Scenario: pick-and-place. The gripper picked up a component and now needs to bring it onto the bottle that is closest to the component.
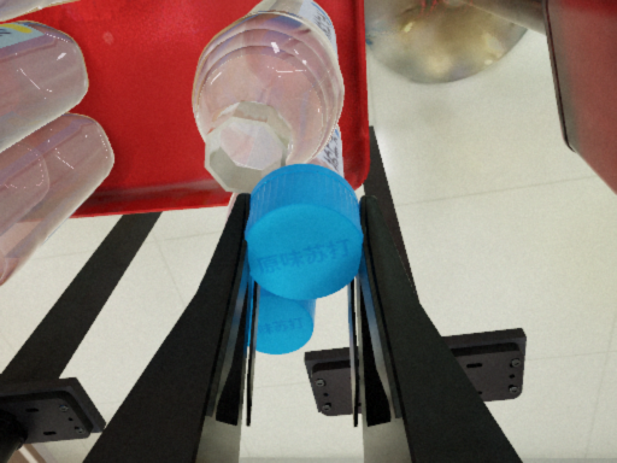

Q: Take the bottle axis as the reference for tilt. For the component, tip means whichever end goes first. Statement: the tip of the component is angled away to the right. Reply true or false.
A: false
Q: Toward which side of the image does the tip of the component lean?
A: Left
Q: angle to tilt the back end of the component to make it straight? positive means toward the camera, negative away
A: +2°
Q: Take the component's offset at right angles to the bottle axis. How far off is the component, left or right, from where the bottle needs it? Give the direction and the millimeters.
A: 19.6 mm right
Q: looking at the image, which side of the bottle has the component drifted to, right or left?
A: right
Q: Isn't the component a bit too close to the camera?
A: No
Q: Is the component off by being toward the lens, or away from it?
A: Away from the lens, 5.7 mm.
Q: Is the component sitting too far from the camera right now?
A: Yes
